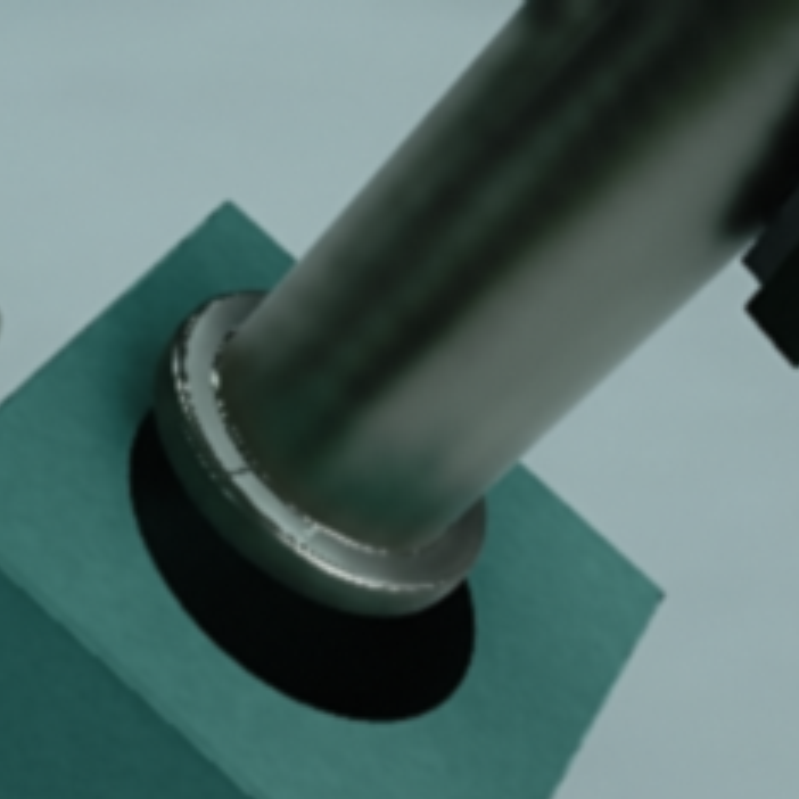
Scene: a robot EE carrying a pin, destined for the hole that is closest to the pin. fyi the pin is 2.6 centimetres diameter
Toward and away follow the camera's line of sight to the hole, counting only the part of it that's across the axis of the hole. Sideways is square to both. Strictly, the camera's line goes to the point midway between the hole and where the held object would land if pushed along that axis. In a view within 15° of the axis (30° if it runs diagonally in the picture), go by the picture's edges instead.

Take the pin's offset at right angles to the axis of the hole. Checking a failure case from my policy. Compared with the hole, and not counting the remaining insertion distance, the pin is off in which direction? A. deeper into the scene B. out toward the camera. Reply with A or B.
A
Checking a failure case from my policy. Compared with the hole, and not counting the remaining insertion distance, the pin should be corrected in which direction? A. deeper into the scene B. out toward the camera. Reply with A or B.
B
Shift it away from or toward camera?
Toward
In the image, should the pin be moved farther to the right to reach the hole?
Yes
